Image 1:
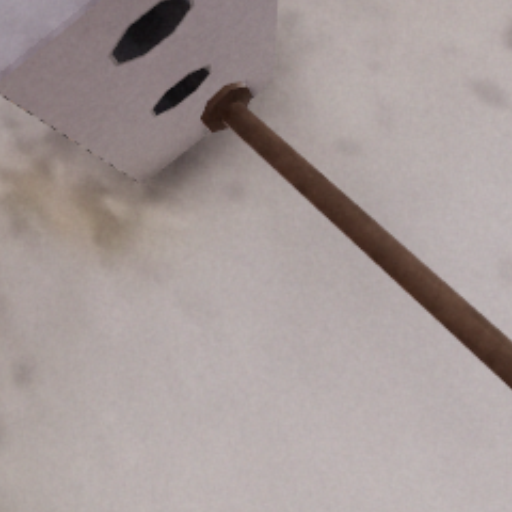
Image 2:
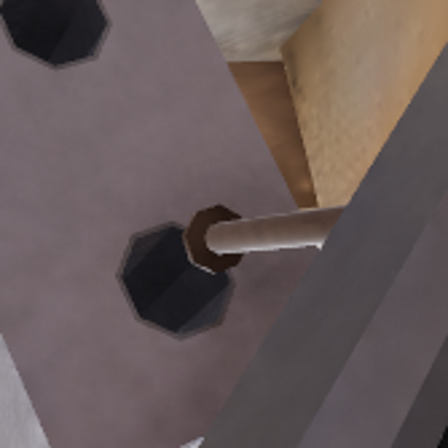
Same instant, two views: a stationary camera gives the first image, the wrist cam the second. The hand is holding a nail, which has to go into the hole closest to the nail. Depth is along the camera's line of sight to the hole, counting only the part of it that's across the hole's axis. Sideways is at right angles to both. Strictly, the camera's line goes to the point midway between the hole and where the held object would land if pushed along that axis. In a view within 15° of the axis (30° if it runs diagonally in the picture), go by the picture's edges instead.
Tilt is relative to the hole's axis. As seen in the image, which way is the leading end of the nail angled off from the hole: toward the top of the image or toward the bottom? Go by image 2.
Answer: top
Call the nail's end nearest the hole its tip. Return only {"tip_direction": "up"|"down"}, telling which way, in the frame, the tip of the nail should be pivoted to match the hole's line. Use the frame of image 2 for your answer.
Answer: {"tip_direction": "down"}
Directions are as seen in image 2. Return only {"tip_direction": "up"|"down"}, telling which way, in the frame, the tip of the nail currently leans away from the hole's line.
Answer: {"tip_direction": "up"}
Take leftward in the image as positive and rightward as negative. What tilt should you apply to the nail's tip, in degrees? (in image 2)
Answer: -4°
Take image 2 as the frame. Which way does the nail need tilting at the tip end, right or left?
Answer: Right
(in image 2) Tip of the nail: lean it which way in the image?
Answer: Right
